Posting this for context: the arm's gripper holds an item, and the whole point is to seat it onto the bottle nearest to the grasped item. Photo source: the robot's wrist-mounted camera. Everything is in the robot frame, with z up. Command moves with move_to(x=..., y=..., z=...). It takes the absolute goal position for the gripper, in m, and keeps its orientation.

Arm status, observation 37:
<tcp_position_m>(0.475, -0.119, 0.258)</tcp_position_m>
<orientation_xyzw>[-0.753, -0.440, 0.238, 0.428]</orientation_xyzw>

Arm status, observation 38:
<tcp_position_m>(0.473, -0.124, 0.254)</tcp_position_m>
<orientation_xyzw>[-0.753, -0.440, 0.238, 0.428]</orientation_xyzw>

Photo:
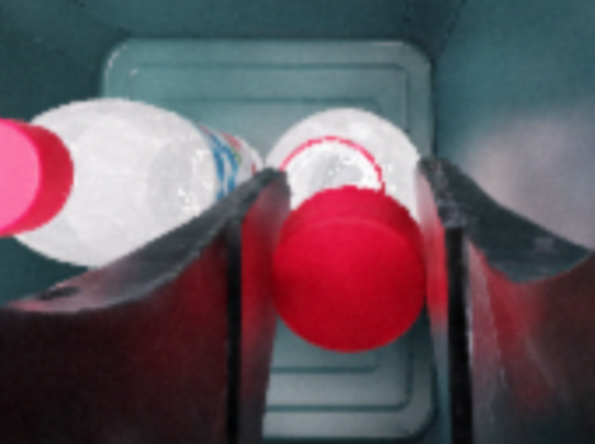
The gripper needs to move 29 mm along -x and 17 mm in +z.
move_to(x=0.444, y=-0.124, z=0.271)
